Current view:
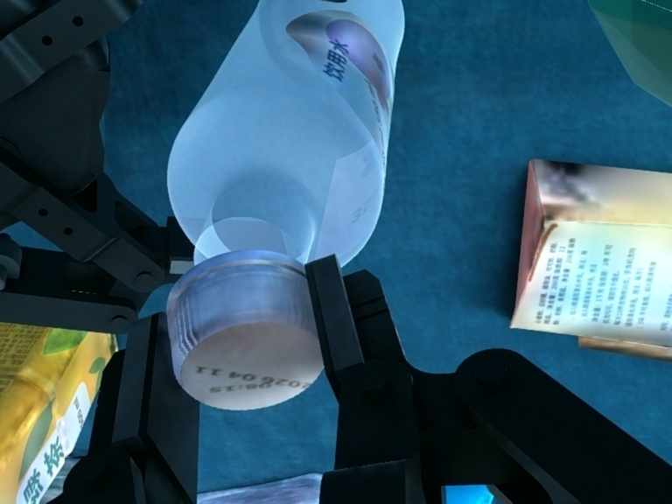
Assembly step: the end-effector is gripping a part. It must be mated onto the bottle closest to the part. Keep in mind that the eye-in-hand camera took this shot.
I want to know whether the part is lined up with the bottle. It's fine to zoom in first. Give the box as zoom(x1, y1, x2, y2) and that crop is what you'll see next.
zoom(100, 140, 370, 410)
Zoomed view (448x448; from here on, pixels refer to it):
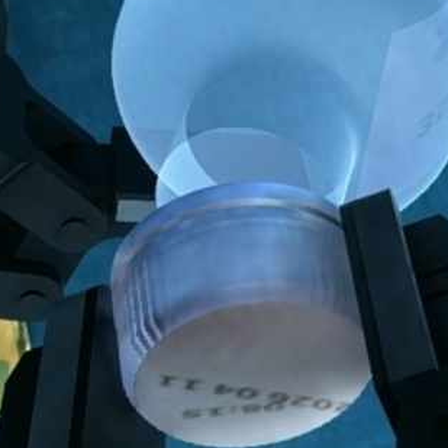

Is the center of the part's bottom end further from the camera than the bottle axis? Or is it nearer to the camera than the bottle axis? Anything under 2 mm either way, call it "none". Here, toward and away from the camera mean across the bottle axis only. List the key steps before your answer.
Leading end at (238, 269), bottle at (246, 207)
Gap along the axis ≈ 8.7 mm
Pushed straight on, it lands at (251, 232)
Its miss has a component of 22.0 px further from the camera
Scale that way ≈ 5.95 px/mm
Offset = 22.0 / 5.95 = 3.7 mm
Answer: Further

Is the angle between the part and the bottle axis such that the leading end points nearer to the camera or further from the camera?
Nearer

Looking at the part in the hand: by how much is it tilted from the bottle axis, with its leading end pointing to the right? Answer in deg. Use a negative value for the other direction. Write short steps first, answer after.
Leading end at (238, 269)
10 mm back along its center line: (248, 329)
If it were straight, that would be at (222, 316)
The difference has a component of 28.8 px to the right
At about 7.99 px/mm, that's 28.8 / 7.99 = 3.6 mm
Its tail end leans asin(3.6 / 10) = 21° that way, so its leading end points to the left
Answer: -21

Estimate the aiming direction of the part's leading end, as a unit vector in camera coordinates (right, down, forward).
[-0.20, -0.71, 0.68]

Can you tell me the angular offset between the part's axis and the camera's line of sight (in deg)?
49
